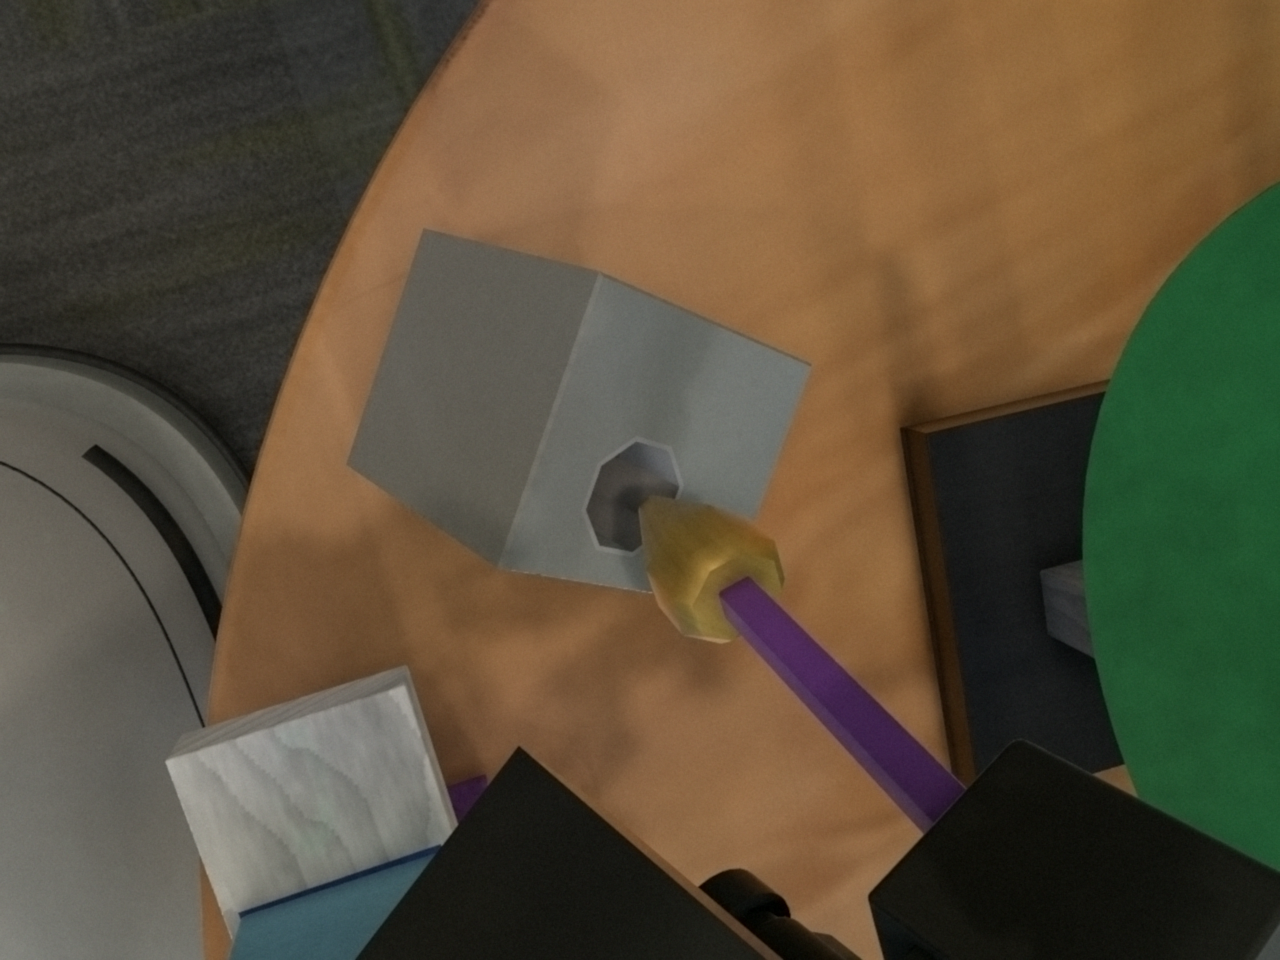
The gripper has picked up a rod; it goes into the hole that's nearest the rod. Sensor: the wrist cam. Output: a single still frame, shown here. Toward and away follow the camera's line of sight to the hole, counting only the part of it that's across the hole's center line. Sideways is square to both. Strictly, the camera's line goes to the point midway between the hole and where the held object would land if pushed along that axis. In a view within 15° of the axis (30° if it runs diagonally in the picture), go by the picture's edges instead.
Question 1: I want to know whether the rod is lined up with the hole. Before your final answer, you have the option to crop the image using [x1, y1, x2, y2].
[540, 270, 1070, 800]
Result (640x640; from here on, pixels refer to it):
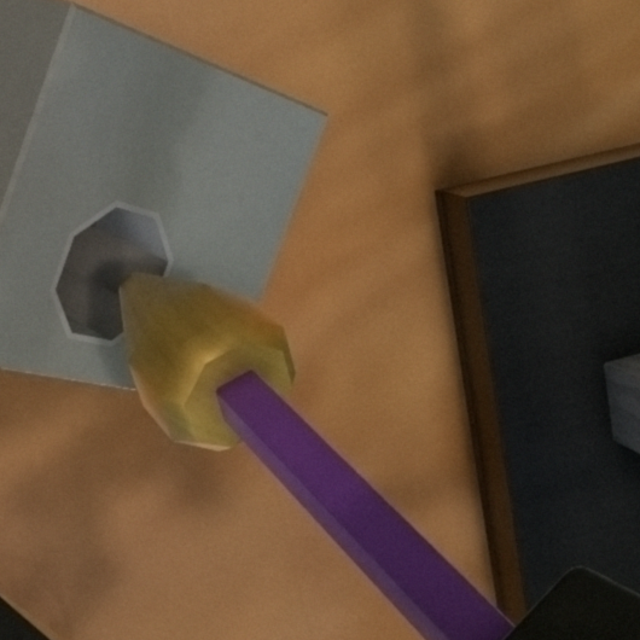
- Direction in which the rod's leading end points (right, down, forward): [-0.41, -0.41, 0.81]
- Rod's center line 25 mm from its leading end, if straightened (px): [313, 375]
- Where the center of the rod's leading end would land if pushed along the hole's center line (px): [116, 277]
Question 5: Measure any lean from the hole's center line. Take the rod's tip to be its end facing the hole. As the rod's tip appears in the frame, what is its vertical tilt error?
Tip tilted up
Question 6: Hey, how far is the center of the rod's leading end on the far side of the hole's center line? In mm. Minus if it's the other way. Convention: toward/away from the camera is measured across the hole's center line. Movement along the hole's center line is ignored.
0.5
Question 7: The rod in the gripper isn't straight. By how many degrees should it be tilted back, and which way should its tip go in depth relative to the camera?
9°, tip toward the camera
